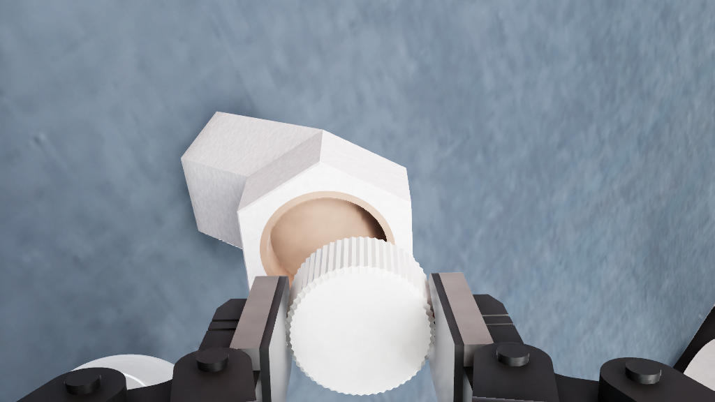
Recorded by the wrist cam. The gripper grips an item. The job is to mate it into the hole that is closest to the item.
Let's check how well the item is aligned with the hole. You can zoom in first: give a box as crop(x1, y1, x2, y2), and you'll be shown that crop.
crop(160, 50, 500, 390)
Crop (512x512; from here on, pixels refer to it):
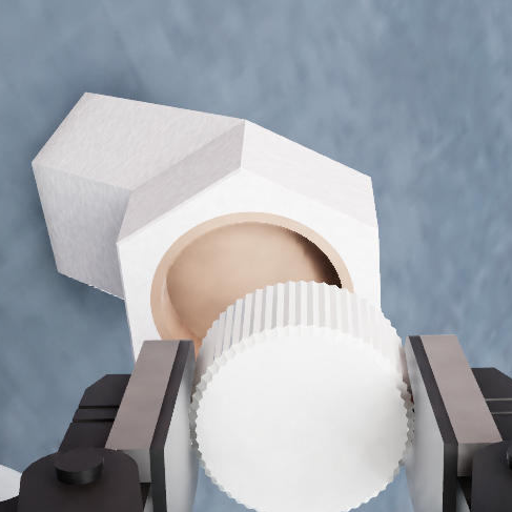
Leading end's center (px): (301, 377)
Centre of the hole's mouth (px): (252, 303)
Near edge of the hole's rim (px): (254, 222)
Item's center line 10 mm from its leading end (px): (301, 414)
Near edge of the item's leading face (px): (306, 280)
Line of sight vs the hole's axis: 30.7°
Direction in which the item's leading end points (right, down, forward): [0.00, -0.38, 0.93]
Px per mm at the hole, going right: 5.5
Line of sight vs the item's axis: 29.8°
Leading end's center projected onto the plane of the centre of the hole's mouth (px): (300, 249)
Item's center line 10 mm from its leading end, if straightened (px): (302, 418)
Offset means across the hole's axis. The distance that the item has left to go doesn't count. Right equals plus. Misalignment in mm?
8 mm
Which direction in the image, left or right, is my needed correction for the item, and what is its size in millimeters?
Left, 8 mm
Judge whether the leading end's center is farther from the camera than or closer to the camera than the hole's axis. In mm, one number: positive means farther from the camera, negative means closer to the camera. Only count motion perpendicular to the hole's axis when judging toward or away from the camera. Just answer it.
-11
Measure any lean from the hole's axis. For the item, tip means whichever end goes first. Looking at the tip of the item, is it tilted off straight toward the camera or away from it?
Away
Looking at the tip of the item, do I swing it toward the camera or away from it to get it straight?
Toward
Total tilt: 4.6°
